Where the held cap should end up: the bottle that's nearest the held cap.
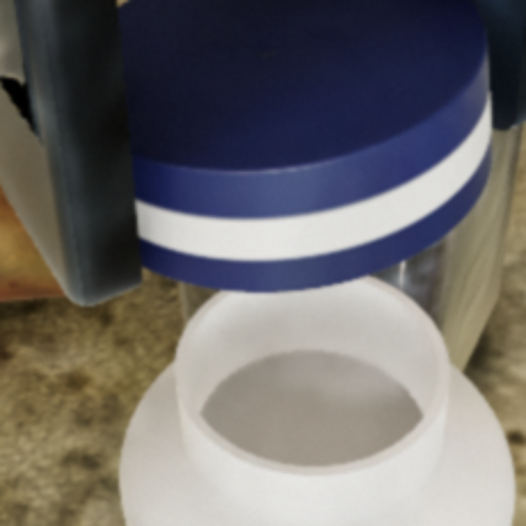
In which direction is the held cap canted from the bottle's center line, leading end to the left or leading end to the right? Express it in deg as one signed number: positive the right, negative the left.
3
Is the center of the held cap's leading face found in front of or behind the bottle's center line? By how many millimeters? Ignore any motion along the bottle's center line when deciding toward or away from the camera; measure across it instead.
Behind, 0.9 mm
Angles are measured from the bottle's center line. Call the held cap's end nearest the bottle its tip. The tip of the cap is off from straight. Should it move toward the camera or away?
away
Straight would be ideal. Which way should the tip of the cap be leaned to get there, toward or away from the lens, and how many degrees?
Away from the lens, 5°
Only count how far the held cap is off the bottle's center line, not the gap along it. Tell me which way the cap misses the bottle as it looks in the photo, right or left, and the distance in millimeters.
Left, 2.5 millimeters
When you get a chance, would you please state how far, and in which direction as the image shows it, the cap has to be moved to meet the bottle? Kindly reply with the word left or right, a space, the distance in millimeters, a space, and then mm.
right 2.5 mm
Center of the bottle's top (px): (308, 363)
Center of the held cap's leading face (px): (280, 161)
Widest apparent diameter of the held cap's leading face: 410 px
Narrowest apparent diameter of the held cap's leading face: 238 px
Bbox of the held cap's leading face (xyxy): [84, 55, 492, 296]
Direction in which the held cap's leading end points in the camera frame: [0.21, 0.76, 0.62]
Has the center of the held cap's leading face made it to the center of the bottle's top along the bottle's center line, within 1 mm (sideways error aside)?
No
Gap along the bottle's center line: 31.0 mm
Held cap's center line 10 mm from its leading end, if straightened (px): (277, 83)
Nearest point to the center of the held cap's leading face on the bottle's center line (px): (306, 166)
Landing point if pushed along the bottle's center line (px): (286, 357)
